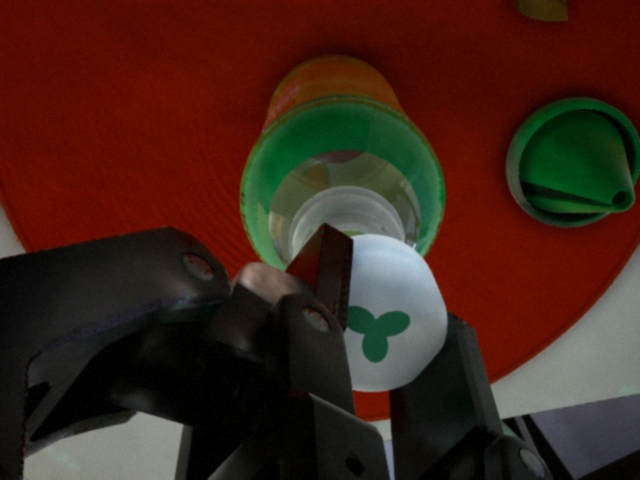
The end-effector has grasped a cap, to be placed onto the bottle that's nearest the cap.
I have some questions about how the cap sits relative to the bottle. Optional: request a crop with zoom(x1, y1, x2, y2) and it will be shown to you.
zoom(240, 160, 500, 420)
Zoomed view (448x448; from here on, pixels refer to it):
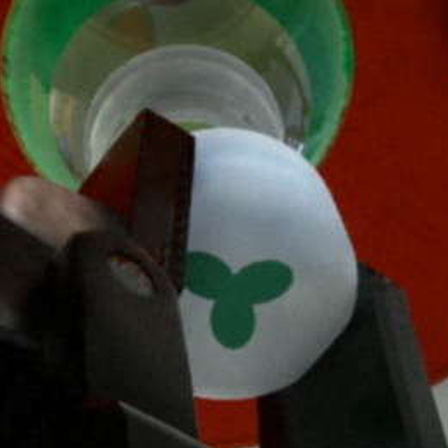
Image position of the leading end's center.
(220, 236)
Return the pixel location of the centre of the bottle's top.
(189, 188)
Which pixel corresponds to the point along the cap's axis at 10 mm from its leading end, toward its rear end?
(226, 269)
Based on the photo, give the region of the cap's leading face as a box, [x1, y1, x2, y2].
[104, 125, 336, 339]
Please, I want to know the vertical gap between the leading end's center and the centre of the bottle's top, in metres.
0.0216
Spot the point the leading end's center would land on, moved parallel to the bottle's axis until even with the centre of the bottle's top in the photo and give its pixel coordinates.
(210, 172)
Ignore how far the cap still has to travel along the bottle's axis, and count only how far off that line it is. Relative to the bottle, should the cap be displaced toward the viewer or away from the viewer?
Away from the viewer
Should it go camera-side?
No.
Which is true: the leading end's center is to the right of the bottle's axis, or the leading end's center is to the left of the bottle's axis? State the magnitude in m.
0.0035 m right
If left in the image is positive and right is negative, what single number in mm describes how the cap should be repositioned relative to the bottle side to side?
+3.5 mm
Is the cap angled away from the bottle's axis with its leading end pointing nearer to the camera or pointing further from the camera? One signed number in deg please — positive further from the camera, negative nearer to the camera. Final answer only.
1.8
